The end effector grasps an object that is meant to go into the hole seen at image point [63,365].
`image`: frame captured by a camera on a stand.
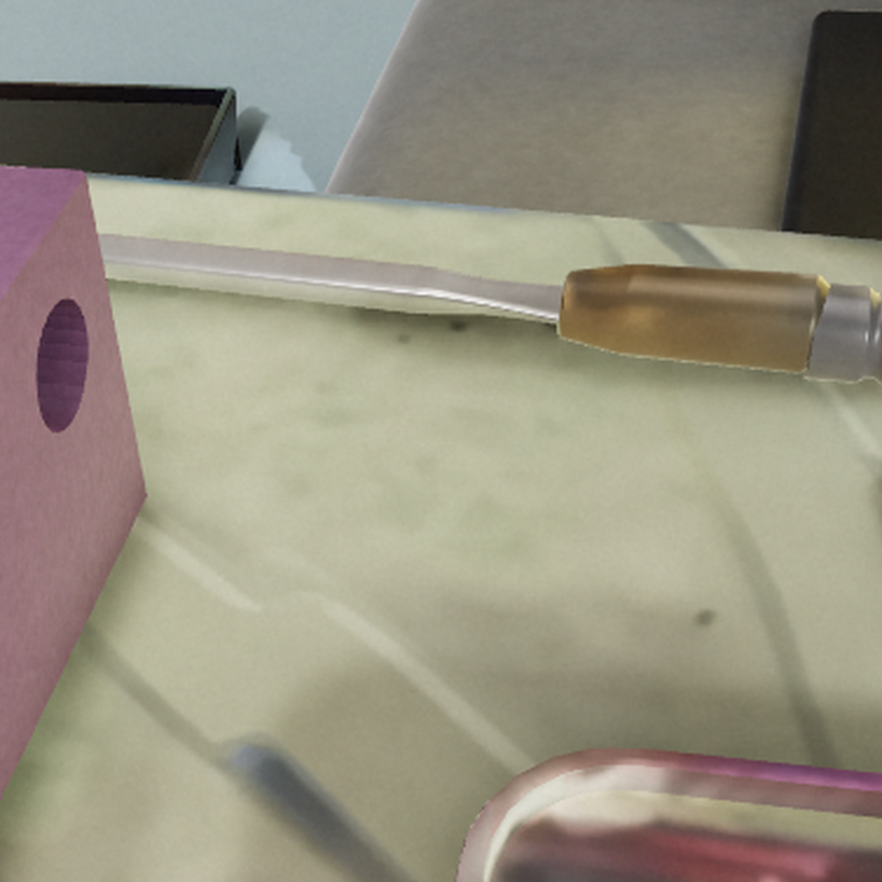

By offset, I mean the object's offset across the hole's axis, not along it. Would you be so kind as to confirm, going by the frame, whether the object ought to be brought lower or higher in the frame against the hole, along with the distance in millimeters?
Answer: Lower, 8.9 mm

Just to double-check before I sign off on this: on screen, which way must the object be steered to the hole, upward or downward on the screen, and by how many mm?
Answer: Downward, 8.9 mm

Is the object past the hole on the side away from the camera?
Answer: Yes

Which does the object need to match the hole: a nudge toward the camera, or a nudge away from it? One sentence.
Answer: It needs a nudge toward the camera.

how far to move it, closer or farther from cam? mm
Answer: closer, 7.2 mm
